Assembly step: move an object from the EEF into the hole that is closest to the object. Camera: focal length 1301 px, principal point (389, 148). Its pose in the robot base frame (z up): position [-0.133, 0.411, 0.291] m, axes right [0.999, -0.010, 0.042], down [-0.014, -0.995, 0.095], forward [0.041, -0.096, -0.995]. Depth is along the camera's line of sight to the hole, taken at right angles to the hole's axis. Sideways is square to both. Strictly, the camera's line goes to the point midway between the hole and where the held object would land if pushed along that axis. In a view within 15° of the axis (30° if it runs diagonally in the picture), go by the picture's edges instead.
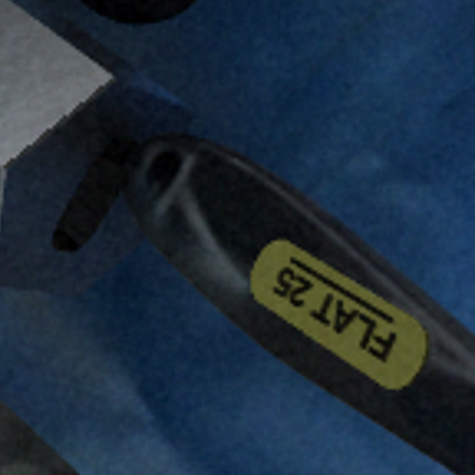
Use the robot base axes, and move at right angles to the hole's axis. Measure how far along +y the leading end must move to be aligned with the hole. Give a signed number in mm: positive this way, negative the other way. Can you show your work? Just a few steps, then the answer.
Move toward the bottom of the picture ≈ 8.6 mm, along [-0.63, -0.75, 0.19]
Move to the far side ≈ -0.6 mm, along [0.31, -0.47, -0.82]
y: 8.6 × -0.75 + -0.6 × -0.47 = -6.2 mm
Final answer: -6.2

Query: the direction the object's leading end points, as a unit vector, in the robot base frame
[-0.61, 0.32, -0.73]

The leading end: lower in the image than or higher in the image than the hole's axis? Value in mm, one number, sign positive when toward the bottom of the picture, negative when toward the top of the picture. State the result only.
-8.6

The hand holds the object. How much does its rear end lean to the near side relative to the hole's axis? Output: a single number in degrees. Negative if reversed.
15

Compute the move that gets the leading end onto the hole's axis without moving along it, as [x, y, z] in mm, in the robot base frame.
[-5.6, -6.2, 2.1]

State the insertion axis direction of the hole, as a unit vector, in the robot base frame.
[-0.71, 0.46, -0.53]

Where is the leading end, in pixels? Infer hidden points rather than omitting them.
(137, 158)

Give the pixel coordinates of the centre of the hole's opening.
(96, 195)

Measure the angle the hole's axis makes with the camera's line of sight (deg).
54

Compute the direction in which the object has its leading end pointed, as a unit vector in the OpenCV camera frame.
[-0.64, -0.38, 0.67]

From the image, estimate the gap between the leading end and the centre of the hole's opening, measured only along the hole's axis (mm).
1.2

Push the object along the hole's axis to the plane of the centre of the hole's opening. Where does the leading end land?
(132, 154)
